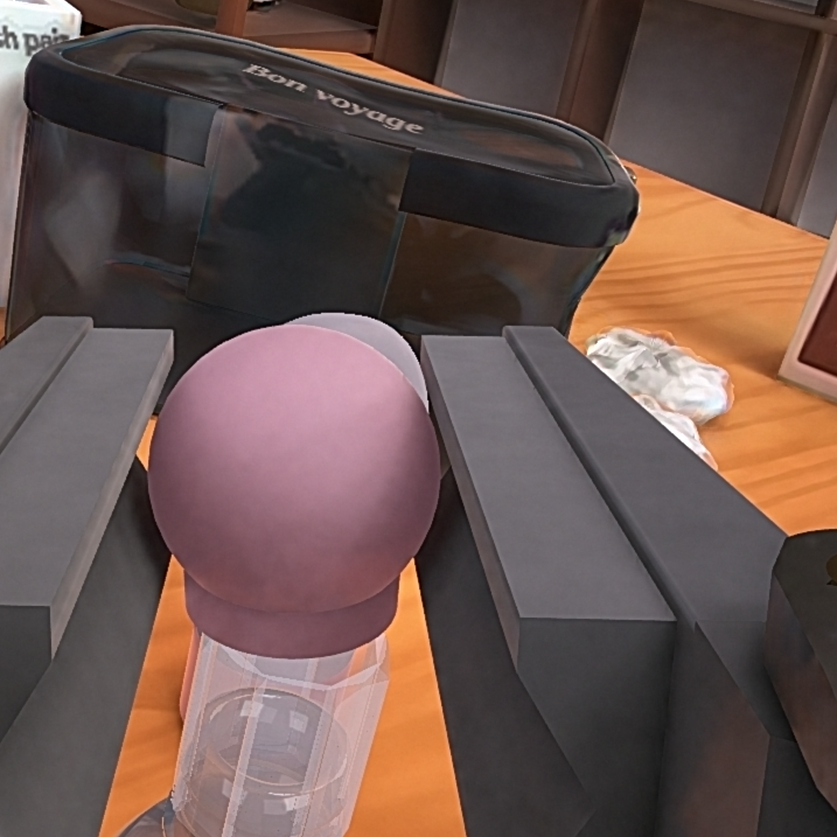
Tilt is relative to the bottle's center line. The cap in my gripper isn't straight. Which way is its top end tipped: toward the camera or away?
Away from the camera.
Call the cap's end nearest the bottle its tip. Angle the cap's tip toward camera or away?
away
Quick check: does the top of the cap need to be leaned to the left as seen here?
No.
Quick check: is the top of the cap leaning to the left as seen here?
Yes.
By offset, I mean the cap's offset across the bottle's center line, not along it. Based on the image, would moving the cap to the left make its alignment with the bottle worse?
Yes
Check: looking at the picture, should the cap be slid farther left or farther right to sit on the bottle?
Farther right
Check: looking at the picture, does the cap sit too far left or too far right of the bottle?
Too far left
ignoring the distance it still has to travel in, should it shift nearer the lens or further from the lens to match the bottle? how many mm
further from the lens, 2.8 mm
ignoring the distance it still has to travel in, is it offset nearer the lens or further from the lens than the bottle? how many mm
nearer the lens, 2.8 mm
